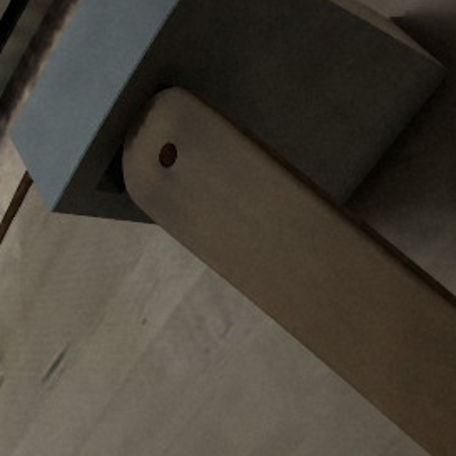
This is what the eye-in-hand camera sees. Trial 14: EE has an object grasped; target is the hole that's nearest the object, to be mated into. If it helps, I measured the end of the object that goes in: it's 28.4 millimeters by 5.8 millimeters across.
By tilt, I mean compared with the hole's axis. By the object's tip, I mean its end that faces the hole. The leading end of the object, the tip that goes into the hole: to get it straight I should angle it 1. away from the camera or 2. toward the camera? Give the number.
2
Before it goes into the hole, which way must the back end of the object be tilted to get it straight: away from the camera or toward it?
The back end must be tilted 3° away from the camera.
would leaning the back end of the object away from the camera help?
yes
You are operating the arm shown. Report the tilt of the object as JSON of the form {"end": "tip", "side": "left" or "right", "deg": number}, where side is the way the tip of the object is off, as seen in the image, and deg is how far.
{"end": "tip", "side": "left", "deg": 10}
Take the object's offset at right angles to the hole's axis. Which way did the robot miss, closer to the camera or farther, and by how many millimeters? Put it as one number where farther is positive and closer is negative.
-5.0 mm
